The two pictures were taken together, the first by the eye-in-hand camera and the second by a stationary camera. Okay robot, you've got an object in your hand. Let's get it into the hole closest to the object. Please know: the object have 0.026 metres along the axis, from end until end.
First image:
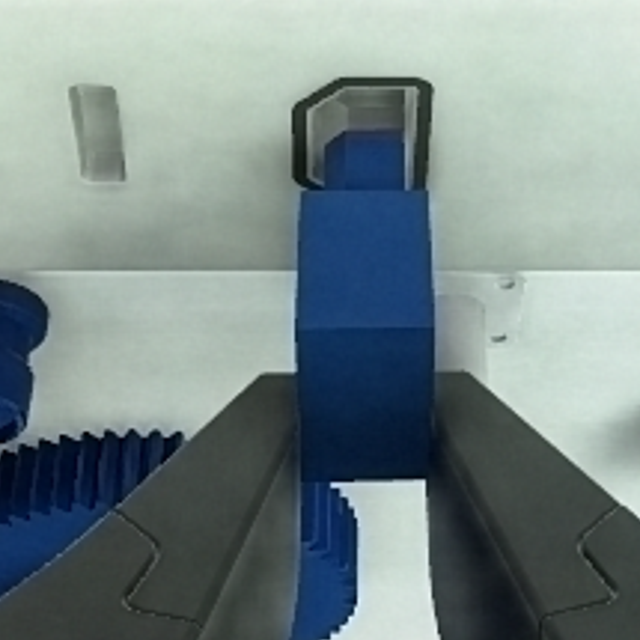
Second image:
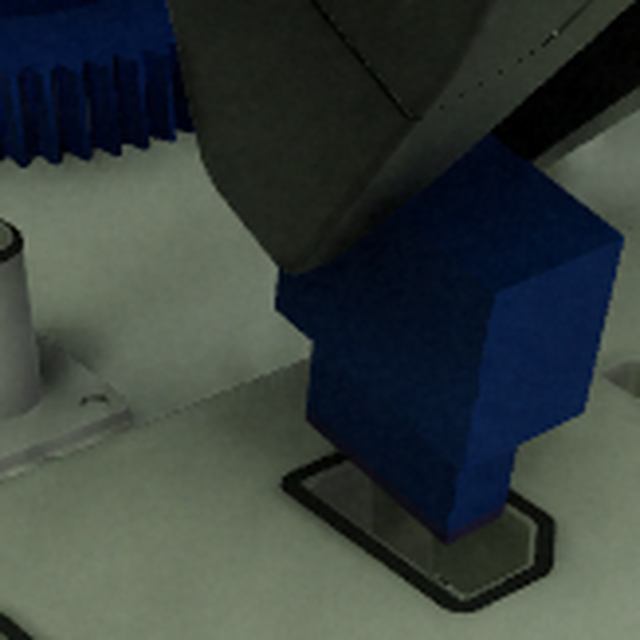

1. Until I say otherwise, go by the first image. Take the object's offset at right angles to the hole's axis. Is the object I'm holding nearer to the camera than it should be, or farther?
It's farther than it should be.
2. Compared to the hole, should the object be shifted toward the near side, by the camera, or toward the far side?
Toward the near side, 1.7 mm.
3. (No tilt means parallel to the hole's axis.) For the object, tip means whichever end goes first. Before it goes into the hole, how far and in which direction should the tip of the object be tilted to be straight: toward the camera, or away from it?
10° toward the camera
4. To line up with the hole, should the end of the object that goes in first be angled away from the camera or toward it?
toward
